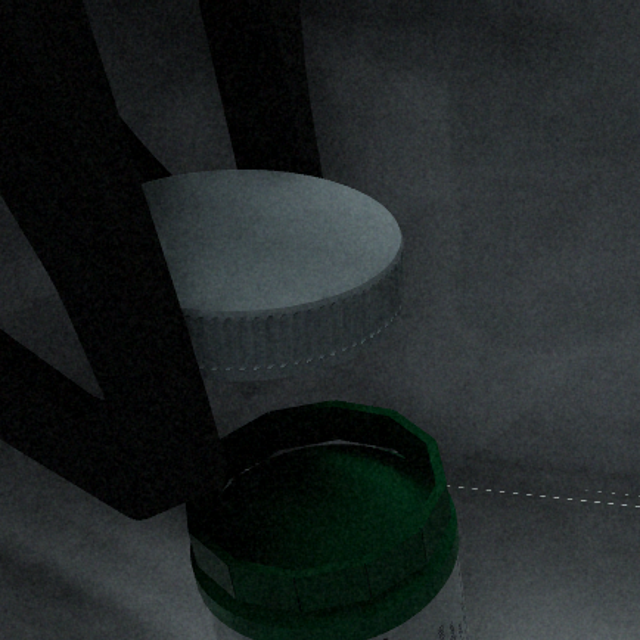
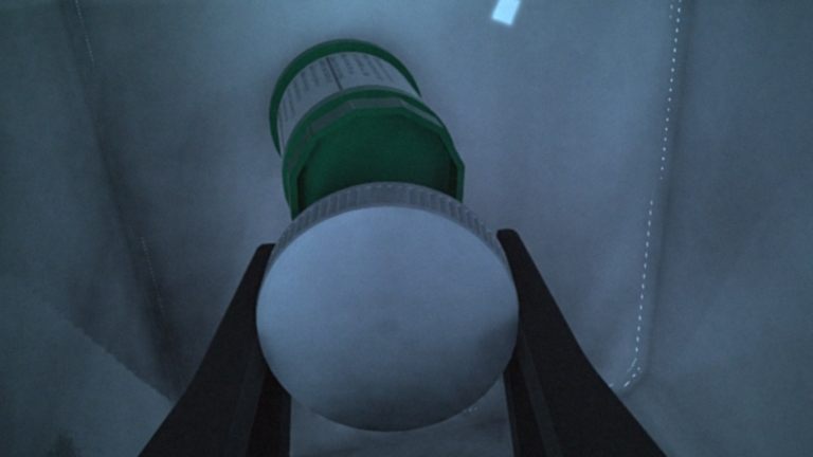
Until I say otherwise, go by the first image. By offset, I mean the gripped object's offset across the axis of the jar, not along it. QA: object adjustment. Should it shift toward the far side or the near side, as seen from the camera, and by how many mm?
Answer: Near side, 6.3 mm
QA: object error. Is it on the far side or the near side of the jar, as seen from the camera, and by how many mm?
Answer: Far side, 6.3 mm
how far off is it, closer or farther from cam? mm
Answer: farther, 6.3 mm
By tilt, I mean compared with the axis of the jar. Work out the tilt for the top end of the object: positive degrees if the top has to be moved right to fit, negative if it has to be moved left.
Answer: -8.4°
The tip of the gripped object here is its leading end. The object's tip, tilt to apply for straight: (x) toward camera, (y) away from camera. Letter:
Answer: y
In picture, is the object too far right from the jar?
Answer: No
